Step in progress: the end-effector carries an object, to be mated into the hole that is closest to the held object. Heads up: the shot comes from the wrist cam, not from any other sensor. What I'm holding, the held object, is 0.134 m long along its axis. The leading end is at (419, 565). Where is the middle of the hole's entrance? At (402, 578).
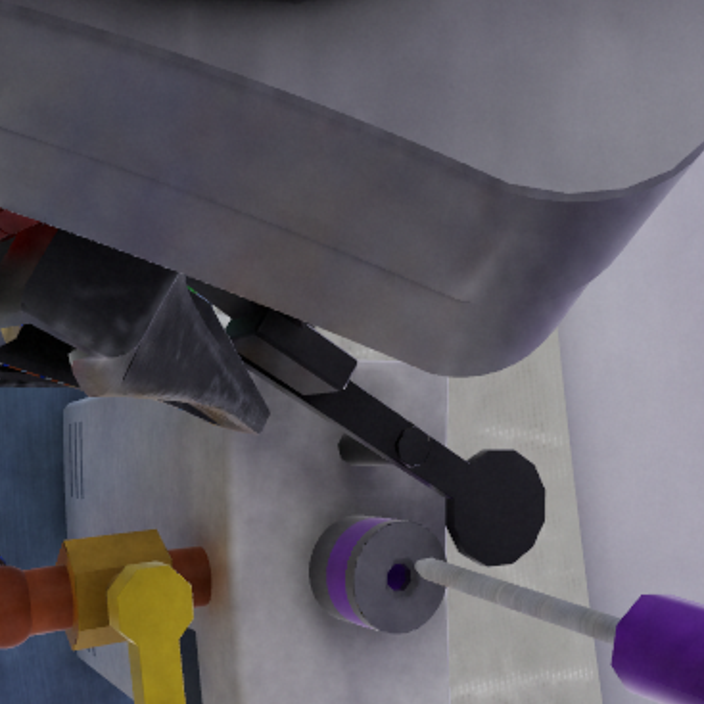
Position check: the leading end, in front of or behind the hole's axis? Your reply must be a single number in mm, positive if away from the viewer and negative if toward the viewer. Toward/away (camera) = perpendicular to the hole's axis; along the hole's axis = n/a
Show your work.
Leading end at (419, 565), hole at (402, 578)
Gap along the axis ≈ 18.3 mm
Pushed straight in, it lands at (378, 558)
Its miss has a component of 27.2 px toward the viewer
Scale that way ≈ 3.44 px/mm
Offset = 27.2 / 3.44 = 7.9 mm
=> -7.9
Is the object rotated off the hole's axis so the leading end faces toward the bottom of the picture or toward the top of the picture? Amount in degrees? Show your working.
Leading end at (419, 565)
50 mm back along its center line: (566, 614)
If it were straight, that would be at (565, 593)
The difference has a component of 20.7 px toward the bottom of the picture
At about 5.36 px/mm, that's 20.7 / 5.36 = 3.9 mm
Its rear end leans asin(3.9 / 50) = 4° that way, so its leading end points toward the top of the picture
=> Up, 4°
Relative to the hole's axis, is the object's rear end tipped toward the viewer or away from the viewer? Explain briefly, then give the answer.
If it were straight, the object would be seen about 34° from end-on
It's seen about 36° from end-on
Its rear end leans 36 - 34 = 2° away from the viewer, so its leading end points toward the viewer
=> Away
